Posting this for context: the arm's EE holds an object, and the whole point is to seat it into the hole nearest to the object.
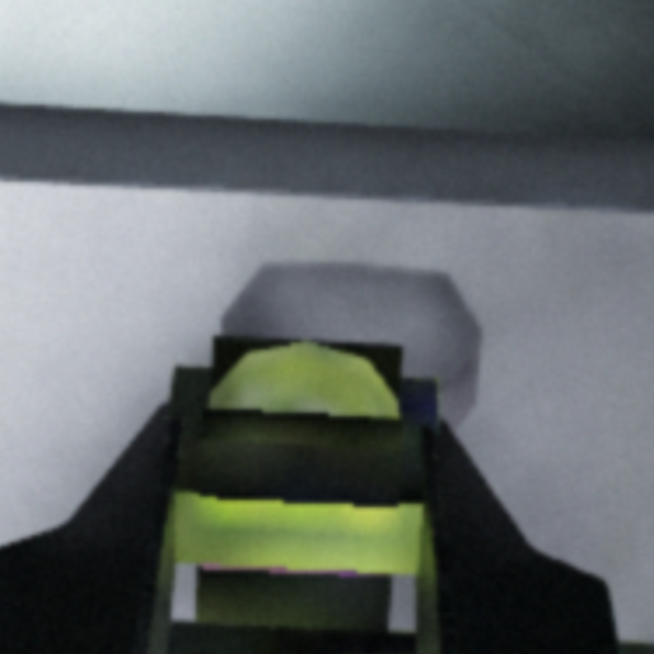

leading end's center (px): (304, 405)
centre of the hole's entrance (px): (349, 360)
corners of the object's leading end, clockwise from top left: (174, 365), (438, 379), (432, 445), (172, 432)
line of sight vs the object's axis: 36 degrees
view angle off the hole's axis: 24 degrees
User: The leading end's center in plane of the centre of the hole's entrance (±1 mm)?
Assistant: no
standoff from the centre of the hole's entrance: 11.5 mm
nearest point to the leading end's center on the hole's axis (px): (349, 411)
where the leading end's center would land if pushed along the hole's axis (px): (307, 354)
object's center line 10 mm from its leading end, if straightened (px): (302, 454)
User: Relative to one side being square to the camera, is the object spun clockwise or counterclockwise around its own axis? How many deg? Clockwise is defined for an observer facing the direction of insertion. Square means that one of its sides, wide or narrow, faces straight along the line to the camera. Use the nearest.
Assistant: 0 degrees
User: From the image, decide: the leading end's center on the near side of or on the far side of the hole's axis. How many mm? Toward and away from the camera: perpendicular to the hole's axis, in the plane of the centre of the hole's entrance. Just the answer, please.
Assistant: near side, 0.5 mm
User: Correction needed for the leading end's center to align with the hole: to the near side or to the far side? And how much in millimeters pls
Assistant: far side, 0.5 mm
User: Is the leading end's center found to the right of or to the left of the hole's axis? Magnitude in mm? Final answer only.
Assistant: left, 4.2 mm
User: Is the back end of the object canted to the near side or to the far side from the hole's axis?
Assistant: far side
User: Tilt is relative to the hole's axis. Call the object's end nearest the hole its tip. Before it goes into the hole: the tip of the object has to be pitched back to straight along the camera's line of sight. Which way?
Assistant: Away from the lens
